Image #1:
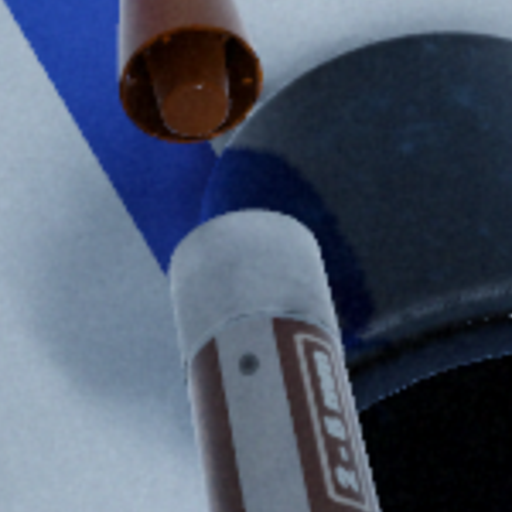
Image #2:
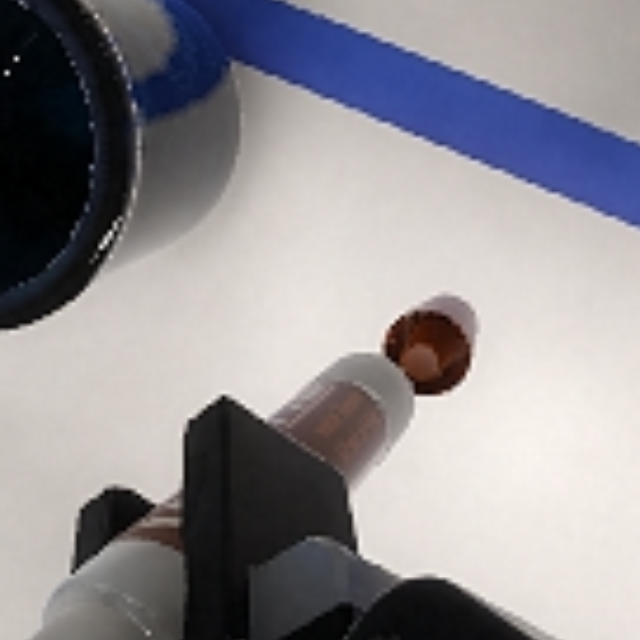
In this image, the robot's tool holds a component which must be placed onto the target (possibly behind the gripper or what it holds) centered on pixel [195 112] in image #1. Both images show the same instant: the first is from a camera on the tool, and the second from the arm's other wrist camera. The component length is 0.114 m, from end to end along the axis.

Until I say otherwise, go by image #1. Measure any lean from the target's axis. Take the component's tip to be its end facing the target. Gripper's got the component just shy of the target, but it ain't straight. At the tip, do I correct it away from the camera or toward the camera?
Away

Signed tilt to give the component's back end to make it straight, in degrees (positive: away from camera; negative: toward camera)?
-2°

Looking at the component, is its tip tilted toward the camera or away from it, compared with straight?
toward

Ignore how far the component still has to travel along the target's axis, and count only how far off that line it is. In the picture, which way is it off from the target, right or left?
right

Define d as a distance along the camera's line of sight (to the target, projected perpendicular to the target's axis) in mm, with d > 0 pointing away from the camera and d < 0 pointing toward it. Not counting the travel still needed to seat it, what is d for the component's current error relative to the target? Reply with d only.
3.9

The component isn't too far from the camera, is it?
Yes, it is.
